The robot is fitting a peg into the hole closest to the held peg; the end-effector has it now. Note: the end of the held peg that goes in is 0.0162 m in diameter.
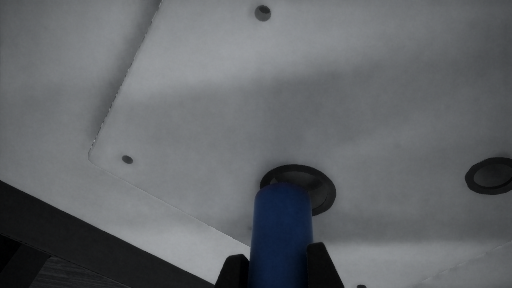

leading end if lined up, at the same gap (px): (296, 198)
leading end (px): (282, 200)
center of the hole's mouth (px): (297, 192)

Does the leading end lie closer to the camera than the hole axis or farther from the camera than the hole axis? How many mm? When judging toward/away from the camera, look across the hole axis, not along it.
2 mm farther

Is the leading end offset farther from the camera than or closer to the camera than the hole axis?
farther

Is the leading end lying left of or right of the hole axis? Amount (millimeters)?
4 mm left
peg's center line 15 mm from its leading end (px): (282, 244)

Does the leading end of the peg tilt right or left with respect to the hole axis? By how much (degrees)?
7° left

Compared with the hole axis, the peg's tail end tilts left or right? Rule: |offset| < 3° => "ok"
right
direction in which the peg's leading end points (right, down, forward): [0.04, -0.64, 0.77]
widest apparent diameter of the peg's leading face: 56 px
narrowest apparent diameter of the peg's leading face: 38 px
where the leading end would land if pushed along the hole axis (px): (283, 195)
